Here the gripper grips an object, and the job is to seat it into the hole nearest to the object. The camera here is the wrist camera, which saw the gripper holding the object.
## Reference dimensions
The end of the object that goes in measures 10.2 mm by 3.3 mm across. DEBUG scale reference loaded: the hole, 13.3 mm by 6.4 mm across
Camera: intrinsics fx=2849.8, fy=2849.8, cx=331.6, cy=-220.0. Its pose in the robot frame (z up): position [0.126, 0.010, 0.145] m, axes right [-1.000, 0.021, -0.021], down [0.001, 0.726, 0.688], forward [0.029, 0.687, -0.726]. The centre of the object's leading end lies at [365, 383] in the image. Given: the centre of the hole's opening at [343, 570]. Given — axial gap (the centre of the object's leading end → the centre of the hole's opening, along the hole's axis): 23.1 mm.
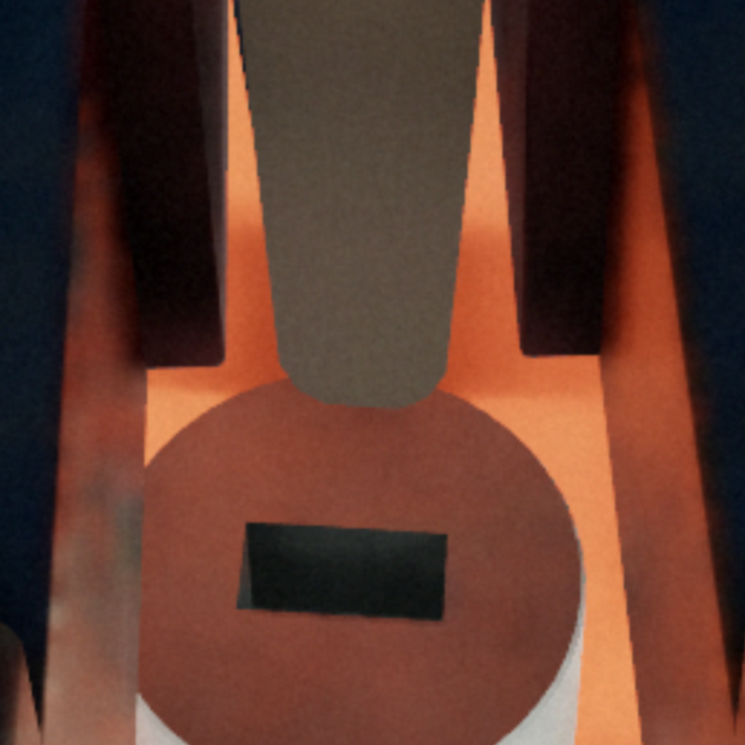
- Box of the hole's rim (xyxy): [236, 521, 447, 621]
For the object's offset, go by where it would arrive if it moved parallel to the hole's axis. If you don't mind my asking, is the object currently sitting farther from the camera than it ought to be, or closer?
closer
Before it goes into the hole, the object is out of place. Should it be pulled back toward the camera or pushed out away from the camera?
Pushed out
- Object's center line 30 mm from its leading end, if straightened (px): [357, 47]
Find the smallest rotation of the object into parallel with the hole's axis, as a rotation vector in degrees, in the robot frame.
[2, 0, 0]
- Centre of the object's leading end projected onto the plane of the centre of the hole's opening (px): [369, 590]
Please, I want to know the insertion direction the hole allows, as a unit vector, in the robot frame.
[0.00, 1.00, 0.00]
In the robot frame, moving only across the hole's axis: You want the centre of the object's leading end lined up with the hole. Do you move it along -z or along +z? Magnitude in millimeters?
-z, 1 mm
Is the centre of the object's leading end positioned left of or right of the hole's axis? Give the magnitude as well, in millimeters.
Right, 2 mm
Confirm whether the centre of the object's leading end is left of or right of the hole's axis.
Right
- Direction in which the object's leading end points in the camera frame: [0.03, 0.71, 0.71]
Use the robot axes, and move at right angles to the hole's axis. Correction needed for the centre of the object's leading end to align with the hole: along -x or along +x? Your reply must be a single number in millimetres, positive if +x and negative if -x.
2
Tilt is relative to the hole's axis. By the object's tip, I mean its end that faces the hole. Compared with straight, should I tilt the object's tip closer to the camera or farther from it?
Closer to the camera.
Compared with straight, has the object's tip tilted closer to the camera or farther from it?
Farther from the camera.
